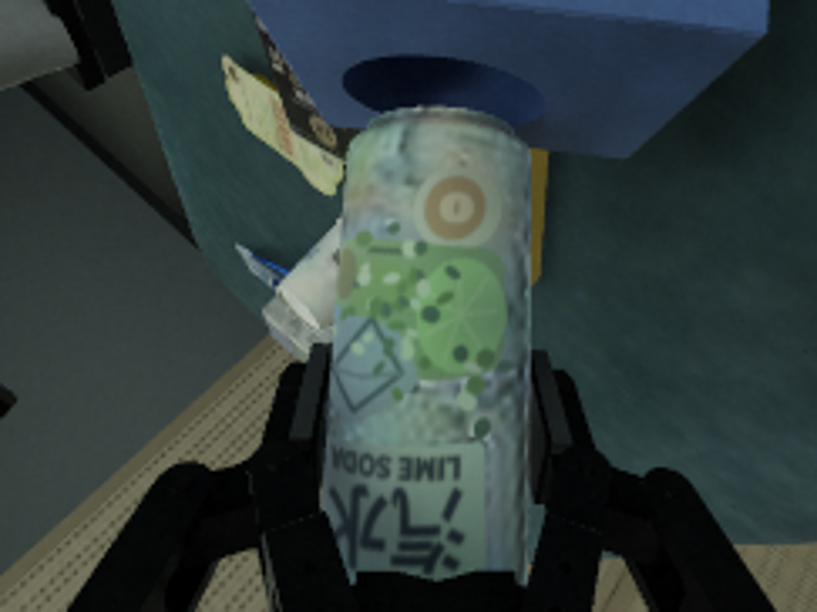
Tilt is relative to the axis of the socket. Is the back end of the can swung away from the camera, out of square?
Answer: No
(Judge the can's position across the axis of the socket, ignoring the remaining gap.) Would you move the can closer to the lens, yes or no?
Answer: Yes
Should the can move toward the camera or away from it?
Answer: toward
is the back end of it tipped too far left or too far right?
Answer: right
